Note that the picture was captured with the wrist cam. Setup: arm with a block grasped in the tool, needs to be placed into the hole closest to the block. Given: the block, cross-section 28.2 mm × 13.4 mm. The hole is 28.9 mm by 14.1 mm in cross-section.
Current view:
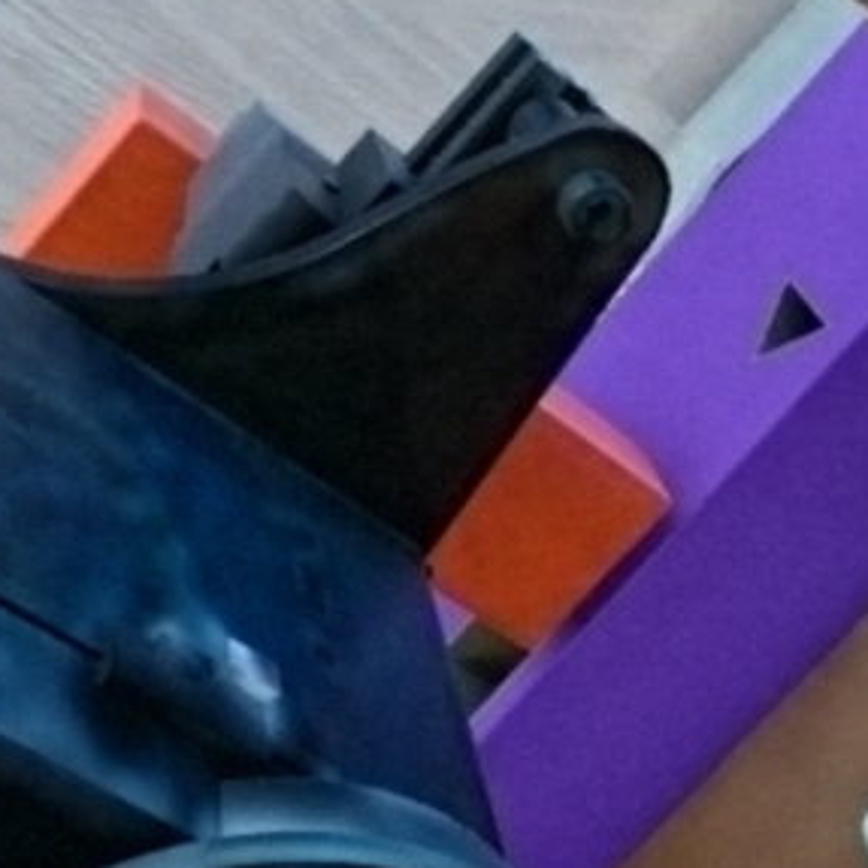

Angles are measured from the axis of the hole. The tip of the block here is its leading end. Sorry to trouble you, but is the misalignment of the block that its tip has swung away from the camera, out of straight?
No
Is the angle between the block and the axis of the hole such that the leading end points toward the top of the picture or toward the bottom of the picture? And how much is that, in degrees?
5 deg down
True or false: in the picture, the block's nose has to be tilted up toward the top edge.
True
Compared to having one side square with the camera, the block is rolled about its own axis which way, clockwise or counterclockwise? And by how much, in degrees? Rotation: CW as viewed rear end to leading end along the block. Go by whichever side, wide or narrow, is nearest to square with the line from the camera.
20 deg clockwise
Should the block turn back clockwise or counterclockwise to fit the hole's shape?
clockwise
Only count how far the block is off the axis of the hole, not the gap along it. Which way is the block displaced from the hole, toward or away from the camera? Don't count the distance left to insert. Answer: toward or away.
toward
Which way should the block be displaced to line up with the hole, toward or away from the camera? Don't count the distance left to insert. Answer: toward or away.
away
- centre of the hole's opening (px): (511, 623)
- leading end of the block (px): (588, 549)
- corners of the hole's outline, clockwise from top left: (562, 520), (590, 588), (459, 730), (439, 656)
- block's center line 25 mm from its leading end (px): (454, 456)
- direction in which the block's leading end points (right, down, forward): [0.73, 0.59, 0.35]
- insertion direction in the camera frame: [0.76, 0.52, 0.40]
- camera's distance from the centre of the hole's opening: 22.5 cm
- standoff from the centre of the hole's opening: 4 mm
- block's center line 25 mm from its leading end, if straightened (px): (450, 472)
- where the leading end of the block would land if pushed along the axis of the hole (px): (610, 560)
